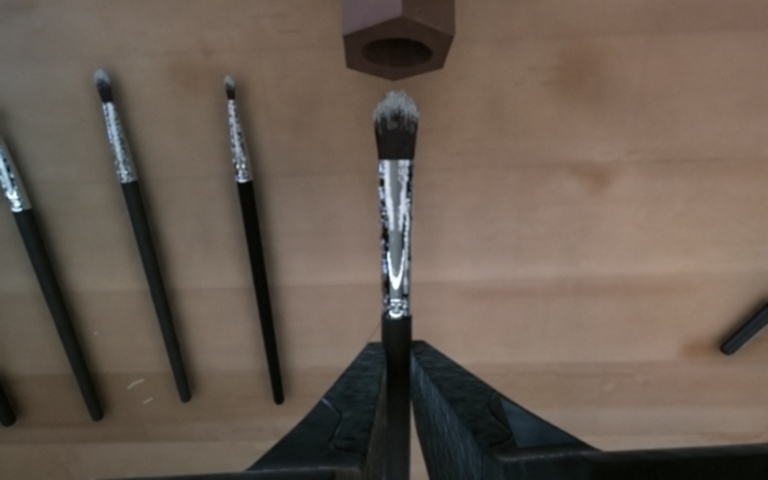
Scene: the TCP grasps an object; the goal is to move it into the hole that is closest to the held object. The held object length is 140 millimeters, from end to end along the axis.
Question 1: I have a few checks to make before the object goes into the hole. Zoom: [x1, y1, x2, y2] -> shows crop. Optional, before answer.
[280, 10, 550, 280]
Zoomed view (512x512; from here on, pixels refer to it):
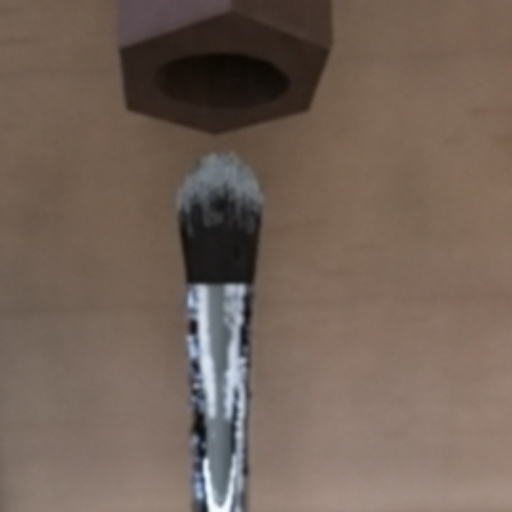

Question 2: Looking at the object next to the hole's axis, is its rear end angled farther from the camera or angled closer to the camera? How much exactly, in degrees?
17 degrees farther

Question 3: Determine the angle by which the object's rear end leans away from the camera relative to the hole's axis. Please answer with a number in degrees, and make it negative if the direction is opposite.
+17

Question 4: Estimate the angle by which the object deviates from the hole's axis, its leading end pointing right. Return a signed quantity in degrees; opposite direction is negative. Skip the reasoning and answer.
+1

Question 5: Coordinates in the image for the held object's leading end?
(218, 151)

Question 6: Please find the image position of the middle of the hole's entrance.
(221, 82)

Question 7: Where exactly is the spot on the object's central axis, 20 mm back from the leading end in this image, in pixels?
(219, 324)

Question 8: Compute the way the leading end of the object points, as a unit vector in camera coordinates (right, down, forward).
[-0.01, -0.97, -0.23]

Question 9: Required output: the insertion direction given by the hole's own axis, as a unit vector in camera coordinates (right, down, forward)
[-0.01, -1.00, 0.07]

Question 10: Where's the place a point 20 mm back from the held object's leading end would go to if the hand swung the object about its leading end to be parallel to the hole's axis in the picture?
(221, 320)

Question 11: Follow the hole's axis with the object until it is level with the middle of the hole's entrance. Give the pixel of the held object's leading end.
(217, 82)
